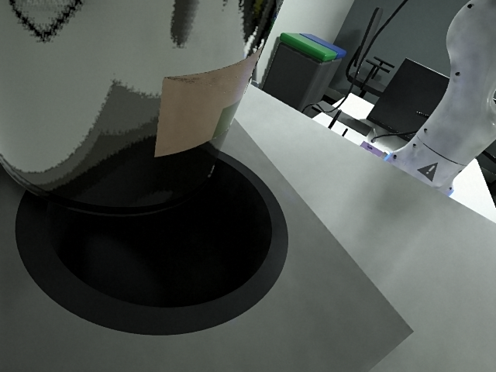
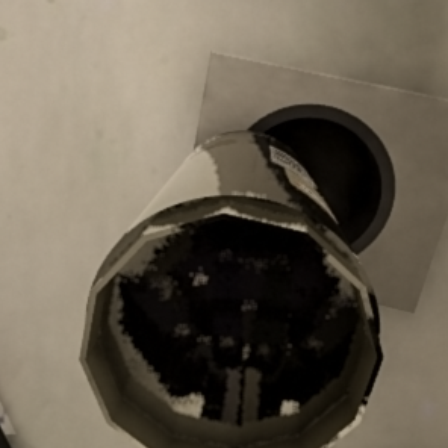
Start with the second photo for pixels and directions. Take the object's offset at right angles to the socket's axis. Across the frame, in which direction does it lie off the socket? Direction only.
left
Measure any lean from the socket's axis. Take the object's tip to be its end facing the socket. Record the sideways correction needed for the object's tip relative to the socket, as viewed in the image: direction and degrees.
Right, 6°
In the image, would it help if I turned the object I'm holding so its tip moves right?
Yes
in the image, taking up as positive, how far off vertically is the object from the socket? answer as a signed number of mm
-5.4 mm
